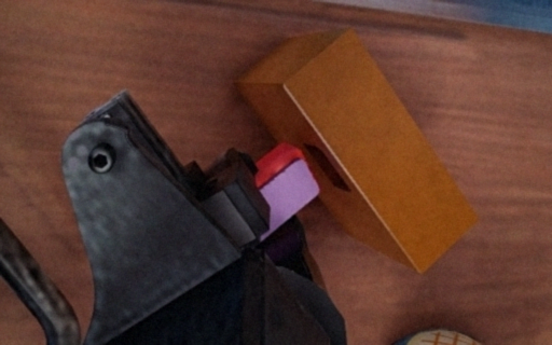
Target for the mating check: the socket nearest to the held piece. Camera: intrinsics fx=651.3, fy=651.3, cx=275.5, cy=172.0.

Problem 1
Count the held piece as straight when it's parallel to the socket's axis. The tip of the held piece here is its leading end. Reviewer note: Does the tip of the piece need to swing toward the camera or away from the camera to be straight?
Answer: The tip needs to swing 4.9° toward the camera.
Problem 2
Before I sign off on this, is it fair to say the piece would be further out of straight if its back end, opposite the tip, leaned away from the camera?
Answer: No
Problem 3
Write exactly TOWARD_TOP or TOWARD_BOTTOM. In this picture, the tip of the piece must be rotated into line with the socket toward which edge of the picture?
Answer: TOWARD_TOP
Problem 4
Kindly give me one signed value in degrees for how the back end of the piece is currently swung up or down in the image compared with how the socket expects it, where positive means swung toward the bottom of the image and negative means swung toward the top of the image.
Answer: -1.9°
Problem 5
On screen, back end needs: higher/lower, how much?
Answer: Lower, 1.9°
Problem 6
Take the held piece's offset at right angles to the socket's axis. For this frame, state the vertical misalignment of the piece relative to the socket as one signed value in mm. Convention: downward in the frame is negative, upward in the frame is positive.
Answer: +4.5 mm
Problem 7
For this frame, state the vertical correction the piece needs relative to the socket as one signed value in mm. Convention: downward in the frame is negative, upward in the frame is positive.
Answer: -4.5 mm
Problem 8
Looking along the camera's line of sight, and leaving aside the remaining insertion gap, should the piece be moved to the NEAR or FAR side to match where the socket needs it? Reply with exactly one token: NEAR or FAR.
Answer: NEAR
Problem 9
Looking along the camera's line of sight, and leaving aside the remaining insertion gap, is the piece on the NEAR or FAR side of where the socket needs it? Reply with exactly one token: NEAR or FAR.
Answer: FAR
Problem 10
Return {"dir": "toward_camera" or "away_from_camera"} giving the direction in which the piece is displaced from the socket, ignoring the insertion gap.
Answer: {"dir": "away_from_camera"}
